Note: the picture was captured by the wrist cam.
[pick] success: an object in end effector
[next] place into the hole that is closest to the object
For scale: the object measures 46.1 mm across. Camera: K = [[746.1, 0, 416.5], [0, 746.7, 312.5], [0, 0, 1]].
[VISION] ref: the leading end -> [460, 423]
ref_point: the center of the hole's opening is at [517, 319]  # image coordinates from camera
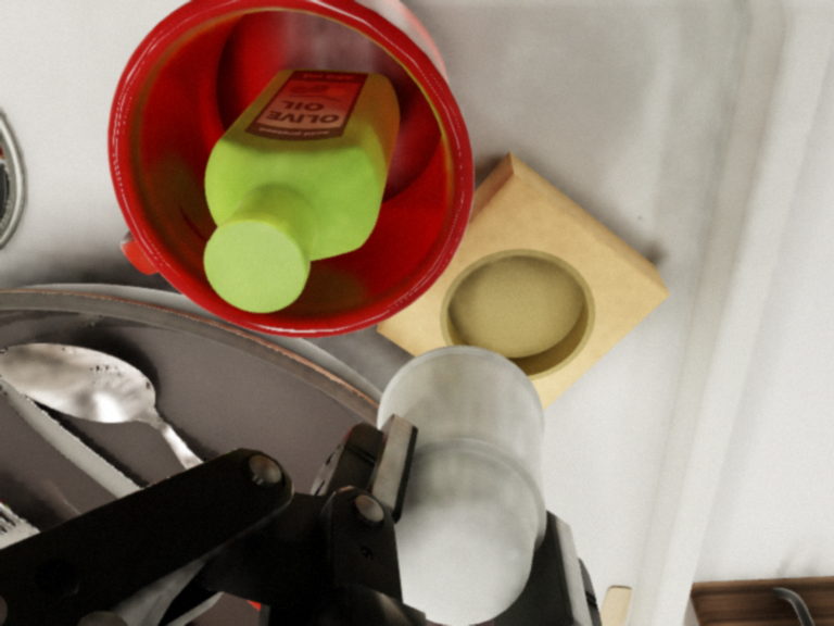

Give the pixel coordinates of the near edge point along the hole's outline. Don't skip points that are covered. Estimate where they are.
[513, 255]
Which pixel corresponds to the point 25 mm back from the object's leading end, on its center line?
[459, 464]
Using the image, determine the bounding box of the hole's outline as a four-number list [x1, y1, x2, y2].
[446, 255, 588, 376]
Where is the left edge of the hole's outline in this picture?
[446, 324]
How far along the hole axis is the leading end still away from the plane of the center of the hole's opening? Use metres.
0.0652 m
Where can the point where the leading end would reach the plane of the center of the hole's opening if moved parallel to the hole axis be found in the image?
[458, 307]
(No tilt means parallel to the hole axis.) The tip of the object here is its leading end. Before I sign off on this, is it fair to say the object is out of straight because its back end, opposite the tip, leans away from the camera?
No
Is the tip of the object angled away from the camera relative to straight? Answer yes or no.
yes
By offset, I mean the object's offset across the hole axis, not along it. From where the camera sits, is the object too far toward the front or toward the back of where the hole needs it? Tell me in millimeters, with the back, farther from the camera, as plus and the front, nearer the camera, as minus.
-6.7 mm
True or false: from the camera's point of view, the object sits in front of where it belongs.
True
